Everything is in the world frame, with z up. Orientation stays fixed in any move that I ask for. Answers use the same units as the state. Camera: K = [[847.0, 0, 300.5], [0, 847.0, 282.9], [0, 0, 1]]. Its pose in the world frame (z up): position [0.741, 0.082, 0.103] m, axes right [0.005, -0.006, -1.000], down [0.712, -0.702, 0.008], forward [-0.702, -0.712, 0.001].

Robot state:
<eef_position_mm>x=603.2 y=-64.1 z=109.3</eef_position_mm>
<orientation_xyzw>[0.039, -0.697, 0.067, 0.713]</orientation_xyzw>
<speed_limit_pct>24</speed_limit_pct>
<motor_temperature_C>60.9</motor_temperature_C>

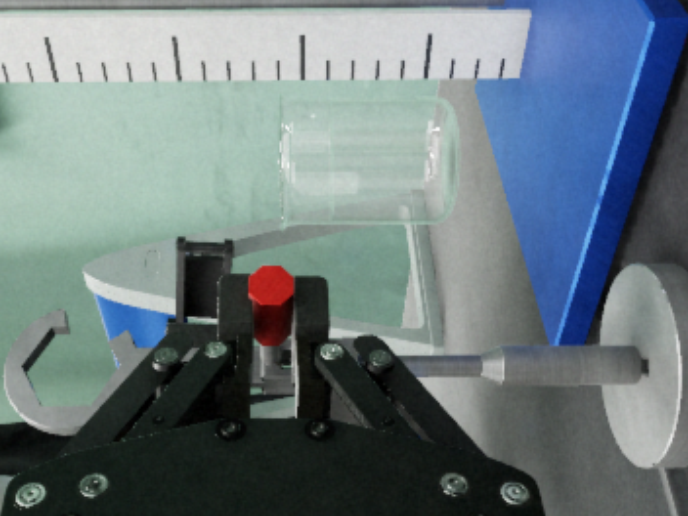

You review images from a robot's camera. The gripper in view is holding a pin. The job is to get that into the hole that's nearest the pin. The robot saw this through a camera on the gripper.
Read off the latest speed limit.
24%
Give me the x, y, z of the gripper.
x=603.2 y=-64.1 z=109.3
